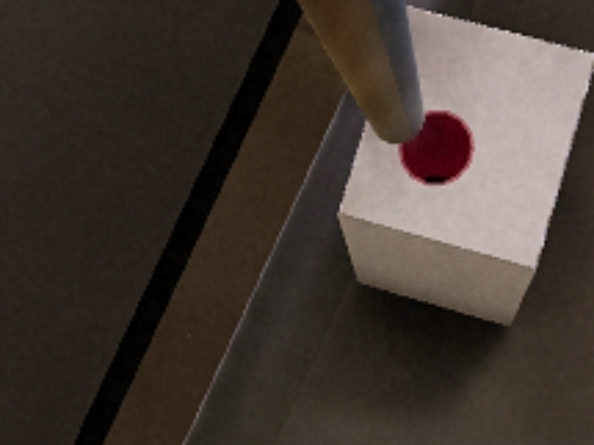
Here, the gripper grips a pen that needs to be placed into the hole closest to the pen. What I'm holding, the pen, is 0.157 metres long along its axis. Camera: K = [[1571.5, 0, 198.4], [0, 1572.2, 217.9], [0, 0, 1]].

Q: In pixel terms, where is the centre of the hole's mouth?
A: (436, 147)
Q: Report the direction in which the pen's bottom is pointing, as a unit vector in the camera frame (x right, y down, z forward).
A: [0.21, 0.17, 0.96]
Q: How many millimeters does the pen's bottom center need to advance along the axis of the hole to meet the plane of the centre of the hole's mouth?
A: Hard to tell from nearly end-on: probably 21 to 36 mm. A side view would help.
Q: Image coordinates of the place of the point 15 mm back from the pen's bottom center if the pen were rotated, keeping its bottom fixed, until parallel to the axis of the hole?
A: (395, 63)
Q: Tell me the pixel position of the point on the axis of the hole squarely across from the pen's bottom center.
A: (438, 75)
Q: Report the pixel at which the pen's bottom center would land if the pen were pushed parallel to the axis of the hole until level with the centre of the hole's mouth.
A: (403, 184)
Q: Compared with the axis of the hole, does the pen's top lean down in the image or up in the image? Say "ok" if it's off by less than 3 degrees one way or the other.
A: ok
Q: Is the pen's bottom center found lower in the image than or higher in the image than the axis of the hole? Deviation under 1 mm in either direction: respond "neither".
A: Lower
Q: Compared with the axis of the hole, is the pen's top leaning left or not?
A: Yes
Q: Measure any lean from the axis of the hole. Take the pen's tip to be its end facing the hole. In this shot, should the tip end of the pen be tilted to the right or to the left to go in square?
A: It should be tilted to the left.
